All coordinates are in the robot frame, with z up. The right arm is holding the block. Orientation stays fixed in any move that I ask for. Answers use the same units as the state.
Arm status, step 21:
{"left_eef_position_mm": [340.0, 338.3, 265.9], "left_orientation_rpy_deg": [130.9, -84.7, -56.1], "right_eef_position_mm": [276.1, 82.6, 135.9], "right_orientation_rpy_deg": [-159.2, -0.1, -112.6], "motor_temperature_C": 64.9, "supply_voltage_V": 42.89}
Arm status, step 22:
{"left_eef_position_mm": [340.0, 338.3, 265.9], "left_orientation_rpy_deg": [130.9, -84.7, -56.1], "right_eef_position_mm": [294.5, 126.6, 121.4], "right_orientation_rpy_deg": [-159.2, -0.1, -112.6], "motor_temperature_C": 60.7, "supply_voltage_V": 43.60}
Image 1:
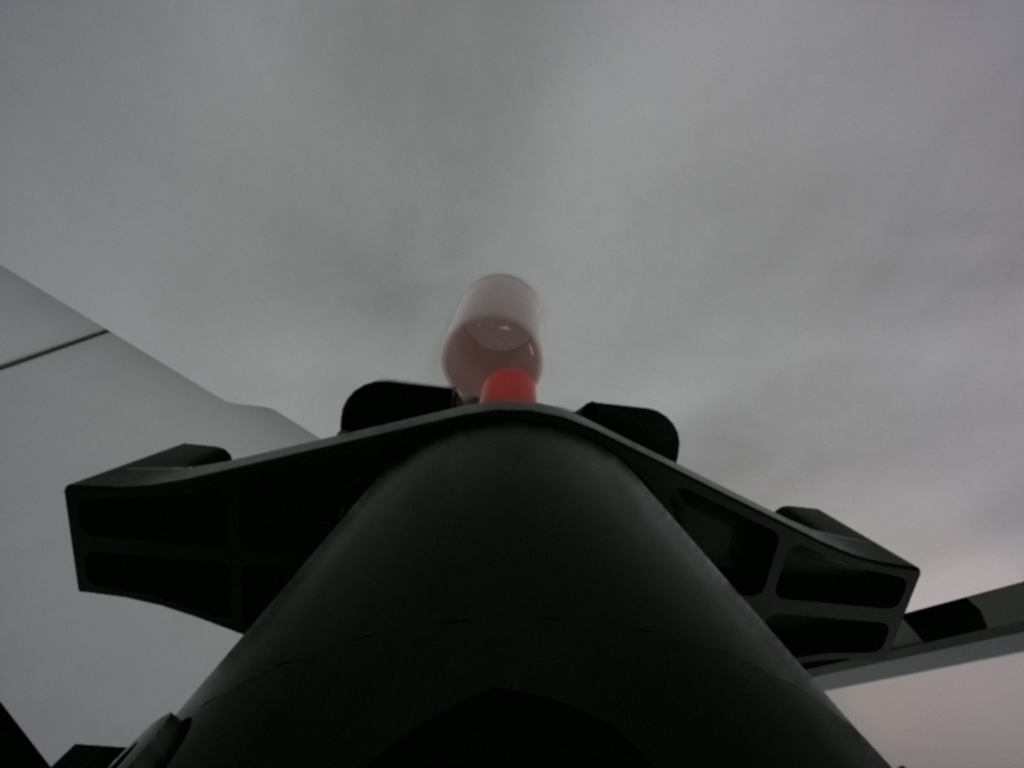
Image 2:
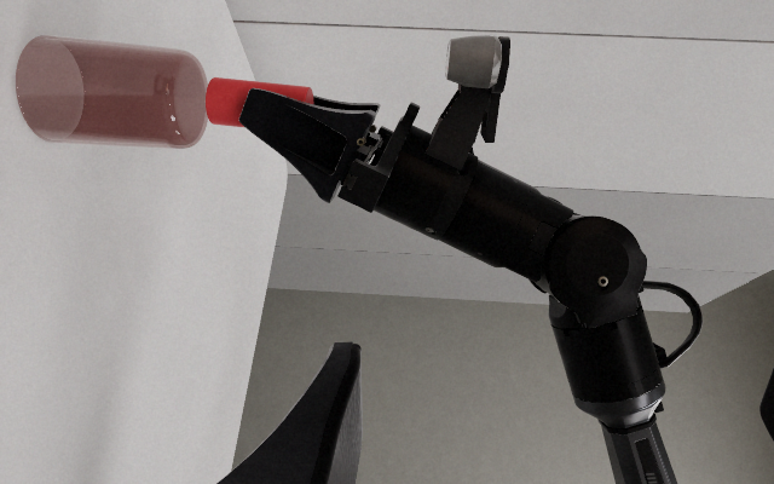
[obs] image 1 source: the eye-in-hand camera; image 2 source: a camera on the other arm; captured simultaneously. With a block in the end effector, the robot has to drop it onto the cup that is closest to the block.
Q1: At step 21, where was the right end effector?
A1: [276.1, 82.6, 135.9]
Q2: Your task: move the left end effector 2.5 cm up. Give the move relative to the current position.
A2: [0.0, 0.0, 25.0]
